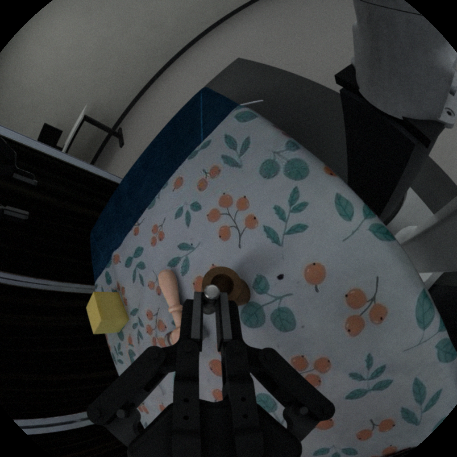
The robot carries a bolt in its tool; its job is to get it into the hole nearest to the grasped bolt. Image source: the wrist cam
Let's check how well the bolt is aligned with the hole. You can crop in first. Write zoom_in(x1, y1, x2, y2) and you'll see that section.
zoom_in(140, 260, 250, 370)
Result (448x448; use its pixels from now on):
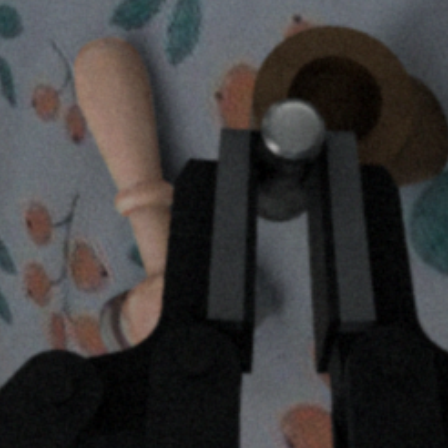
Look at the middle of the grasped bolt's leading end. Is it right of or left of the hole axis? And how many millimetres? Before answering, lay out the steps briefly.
Leading end at [278, 185], hole at [335, 100]
Gap along the axis ≈ 1.5 mm
Pushed straight in, it lands at [277, 186]
Its miss has a component of 55.6 px left
Scale that way ≈ 4.72 px/mm
Offset = 55.6 / 4.72 = 11.8 mm
So: Left, 11.8 mm
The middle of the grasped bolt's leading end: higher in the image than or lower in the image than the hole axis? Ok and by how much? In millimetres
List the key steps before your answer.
Leading end at [278, 185], hole at [335, 100]
Gap along the axis ≈ 1.5 mm
Pushed straight in, it lands at [277, 186]
Its miss has a component of 88.8 px down in the image
Scale that way ≈ 4.53 px/mm
Offset = 88.8 / 4.53 = 19.6 mm
So: Lower, 19.6 mm
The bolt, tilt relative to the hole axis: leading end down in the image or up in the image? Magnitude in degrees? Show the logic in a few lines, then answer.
Leading end at [278, 185]
30 mm back along its center line: [286, 154]
If it were straight, that would be at [289, 154]
The difference has a component of 0.1 px down in the image
At about 5.62 px/mm, that's 0.1 / 5.62 = 0.0 mm
Its tail end leans asin(0.0 / 30) = 0° that way
So: 0°
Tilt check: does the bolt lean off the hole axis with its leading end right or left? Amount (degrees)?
Right, 1°
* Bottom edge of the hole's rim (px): [334, 146]
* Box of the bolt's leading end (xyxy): [239, 148, 317, 223]
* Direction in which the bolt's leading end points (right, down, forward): [-0.14, 0.53, 0.83]
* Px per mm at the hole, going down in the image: 4.4
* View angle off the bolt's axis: 11°
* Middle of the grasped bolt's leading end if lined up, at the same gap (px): [336, 98]
